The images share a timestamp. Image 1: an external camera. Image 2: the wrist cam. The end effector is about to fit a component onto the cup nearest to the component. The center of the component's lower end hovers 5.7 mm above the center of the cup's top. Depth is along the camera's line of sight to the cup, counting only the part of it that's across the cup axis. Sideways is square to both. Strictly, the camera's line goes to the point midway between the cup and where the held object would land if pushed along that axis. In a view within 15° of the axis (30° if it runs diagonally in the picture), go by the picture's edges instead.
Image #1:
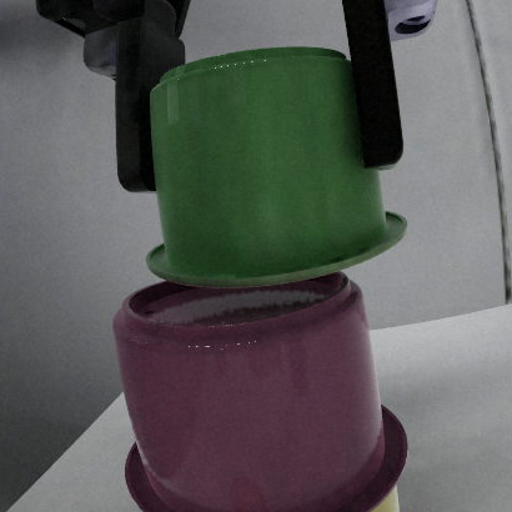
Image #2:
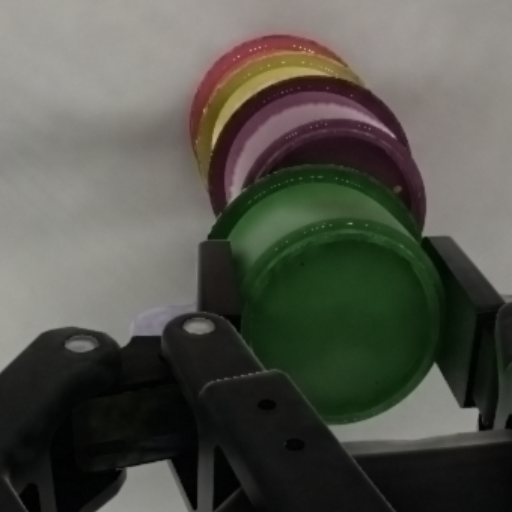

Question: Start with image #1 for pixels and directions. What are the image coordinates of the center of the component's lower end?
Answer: [277, 245]

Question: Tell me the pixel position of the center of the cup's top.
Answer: [234, 288]

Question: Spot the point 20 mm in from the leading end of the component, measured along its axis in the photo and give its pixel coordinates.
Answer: [263, 151]

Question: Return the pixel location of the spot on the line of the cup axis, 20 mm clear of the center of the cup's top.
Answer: [221, 182]

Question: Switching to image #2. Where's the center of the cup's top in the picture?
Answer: [335, 218]

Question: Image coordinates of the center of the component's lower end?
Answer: [313, 277]

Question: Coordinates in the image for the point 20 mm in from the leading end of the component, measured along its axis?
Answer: [328, 304]

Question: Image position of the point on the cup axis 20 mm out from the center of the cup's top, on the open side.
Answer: [352, 245]

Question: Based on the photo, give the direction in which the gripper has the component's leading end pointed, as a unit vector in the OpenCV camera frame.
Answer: [0.00, -0.11, 0.99]

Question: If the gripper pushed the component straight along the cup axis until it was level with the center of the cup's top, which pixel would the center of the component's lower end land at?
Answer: [310, 269]

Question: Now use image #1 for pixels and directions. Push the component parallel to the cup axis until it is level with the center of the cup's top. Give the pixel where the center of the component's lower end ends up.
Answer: [280, 271]

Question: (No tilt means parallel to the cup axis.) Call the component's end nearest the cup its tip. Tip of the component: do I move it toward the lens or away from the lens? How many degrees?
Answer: Toward the lens, 5°

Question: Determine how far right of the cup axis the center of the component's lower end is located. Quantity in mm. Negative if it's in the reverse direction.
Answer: 9.5

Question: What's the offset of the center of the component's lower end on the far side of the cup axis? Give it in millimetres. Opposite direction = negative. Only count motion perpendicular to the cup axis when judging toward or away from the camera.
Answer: 10.5

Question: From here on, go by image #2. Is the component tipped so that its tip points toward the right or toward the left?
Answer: Its tip points toward the left.

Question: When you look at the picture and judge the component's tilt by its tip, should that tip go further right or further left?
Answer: The tip should go further right.
